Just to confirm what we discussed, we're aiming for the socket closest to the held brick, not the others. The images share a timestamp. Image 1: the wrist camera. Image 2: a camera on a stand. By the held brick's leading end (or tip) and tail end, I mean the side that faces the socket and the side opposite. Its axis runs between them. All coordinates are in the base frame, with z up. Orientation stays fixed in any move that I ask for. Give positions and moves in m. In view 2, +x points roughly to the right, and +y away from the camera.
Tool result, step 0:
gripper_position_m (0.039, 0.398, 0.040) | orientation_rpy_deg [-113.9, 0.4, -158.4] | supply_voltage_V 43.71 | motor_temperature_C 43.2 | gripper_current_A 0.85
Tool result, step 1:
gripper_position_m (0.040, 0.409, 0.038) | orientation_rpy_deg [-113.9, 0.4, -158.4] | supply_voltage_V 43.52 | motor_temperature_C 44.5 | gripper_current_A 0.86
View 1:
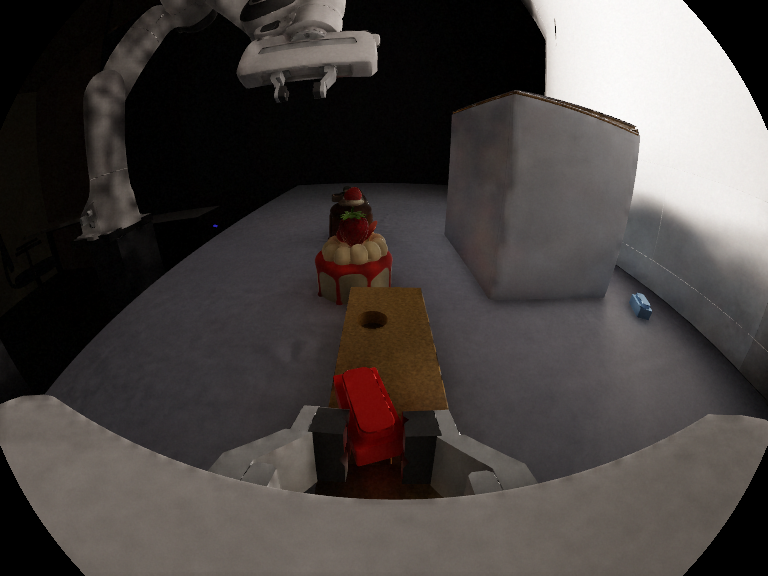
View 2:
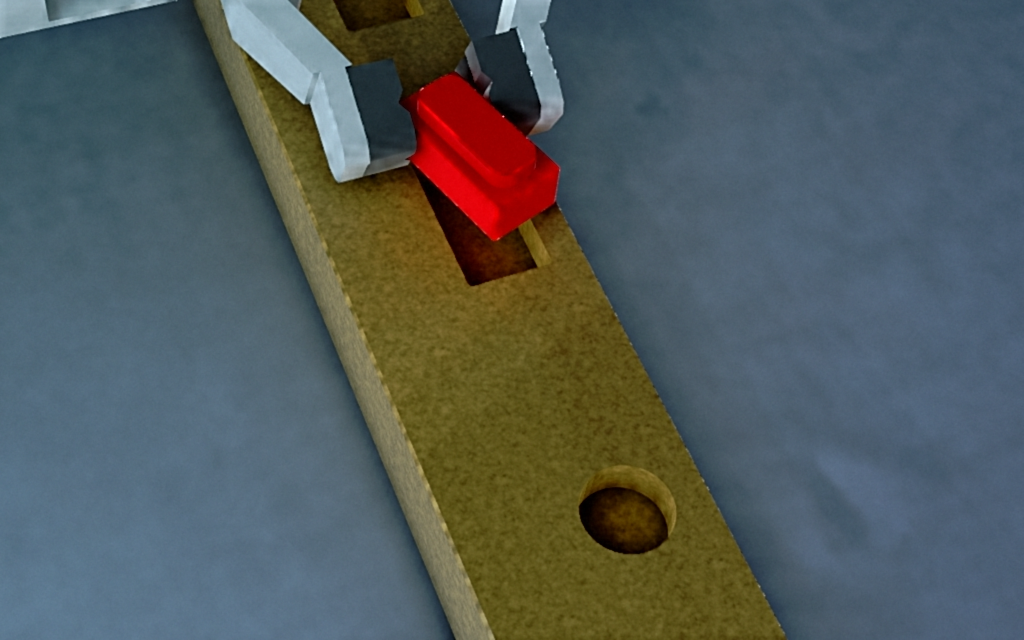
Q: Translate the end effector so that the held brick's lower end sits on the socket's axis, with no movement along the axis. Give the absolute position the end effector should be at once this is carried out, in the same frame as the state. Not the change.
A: (0.042, 0.406, 0.038)

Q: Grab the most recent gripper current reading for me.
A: 0.86 A
